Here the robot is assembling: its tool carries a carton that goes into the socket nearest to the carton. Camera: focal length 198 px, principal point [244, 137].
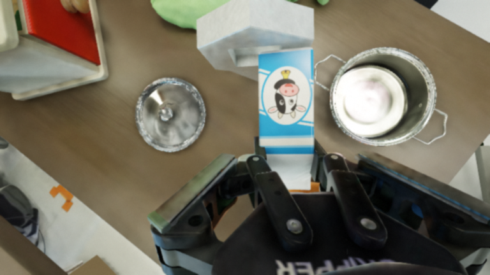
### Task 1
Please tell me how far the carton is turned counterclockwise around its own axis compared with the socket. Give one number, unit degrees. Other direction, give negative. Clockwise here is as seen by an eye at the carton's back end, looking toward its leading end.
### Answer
+4.0
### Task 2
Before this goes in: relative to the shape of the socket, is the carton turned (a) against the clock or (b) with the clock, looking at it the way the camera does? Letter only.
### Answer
a
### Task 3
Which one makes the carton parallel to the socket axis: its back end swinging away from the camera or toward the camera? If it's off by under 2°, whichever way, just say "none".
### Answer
none
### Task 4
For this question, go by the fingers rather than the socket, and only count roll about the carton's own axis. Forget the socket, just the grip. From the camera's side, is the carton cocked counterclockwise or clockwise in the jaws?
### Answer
counterclockwise
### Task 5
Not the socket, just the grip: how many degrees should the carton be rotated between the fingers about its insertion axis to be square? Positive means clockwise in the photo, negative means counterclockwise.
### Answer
10.2°
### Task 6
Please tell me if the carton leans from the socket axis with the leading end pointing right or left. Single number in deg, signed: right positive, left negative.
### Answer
+0.2
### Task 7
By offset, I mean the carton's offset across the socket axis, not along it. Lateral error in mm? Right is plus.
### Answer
23.7 mm
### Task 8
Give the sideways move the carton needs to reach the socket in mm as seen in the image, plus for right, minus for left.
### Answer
-23.7 mm
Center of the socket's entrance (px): [255, 57]
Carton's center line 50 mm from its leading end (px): [285, 120]
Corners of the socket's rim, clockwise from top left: [226, 49], [282, 45], [279, 64], [236, 66]
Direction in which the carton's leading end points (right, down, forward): [-0.01, -1.00, 0.00]
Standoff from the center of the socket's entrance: 2.8 mm
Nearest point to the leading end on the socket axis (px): [255, 60]
